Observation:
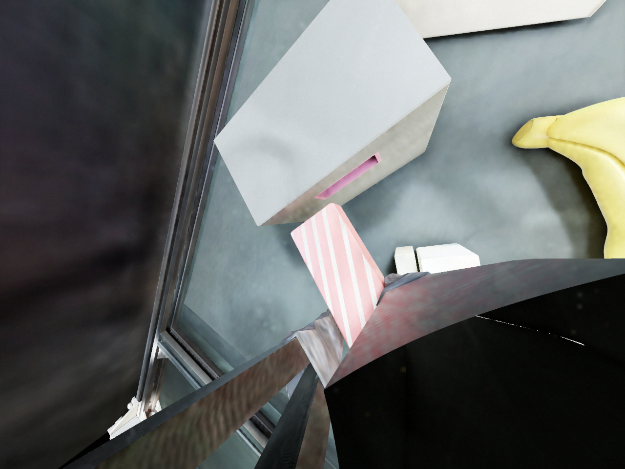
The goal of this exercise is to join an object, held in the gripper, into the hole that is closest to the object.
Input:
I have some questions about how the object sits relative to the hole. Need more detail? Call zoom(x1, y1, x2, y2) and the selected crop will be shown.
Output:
zoom(160, 140, 380, 360)
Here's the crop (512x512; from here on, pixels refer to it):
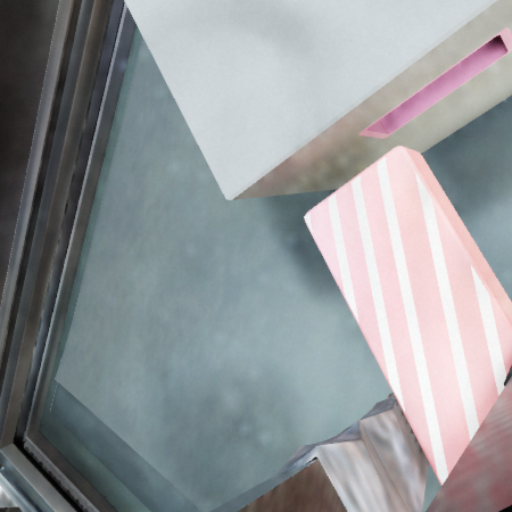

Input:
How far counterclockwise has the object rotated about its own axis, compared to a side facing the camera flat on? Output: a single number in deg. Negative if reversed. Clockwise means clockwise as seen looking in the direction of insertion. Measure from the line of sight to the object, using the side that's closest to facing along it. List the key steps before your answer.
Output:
Across its leading end, its midline runs from (313, 215) to (410, 145)
Square to the camera, that would run from (303, 213) to (414, 150)
So it's rolled about 21° counterclockwise
Final answer: 21

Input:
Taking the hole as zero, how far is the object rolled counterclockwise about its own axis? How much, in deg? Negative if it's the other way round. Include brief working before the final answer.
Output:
Across its leading end, its midline runs from (313, 215) to (410, 145)
Matched to the hole, that would run from (313, 215) to (409, 145)
So it's rolled about 1° clockwise
Final answer: -1

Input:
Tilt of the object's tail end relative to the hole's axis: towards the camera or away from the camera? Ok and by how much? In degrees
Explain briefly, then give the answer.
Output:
If it were straight, the object would be seen about 79° from end-on
It's seen about 73° from end-on
Its tail end leans 79 - 73 = 6° towards the camera, so its leading end points away from the camera
Final answer: Towards, 6 degrees

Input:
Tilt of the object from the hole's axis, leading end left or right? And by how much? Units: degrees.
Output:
Left, 1 degree

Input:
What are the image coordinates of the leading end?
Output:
(358, 182)

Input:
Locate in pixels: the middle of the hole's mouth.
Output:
(436, 90)

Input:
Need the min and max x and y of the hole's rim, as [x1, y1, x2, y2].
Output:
[365, 33, 508, 134]

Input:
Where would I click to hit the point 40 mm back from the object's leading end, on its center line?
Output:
(465, 372)

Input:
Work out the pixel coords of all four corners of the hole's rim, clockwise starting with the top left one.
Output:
(365, 130), (499, 33), (508, 51), (389, 134)

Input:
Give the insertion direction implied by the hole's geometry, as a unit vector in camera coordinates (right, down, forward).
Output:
[-0.48, -0.87, 0.12]

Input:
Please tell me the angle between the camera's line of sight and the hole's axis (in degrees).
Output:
75 degrees

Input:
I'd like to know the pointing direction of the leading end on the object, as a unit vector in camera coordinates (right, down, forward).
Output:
[-0.47, -0.85, 0.23]

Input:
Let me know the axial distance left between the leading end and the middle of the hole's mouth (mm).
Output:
8.4 mm

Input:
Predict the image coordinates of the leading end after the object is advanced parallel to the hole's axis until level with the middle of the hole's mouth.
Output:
(338, 145)
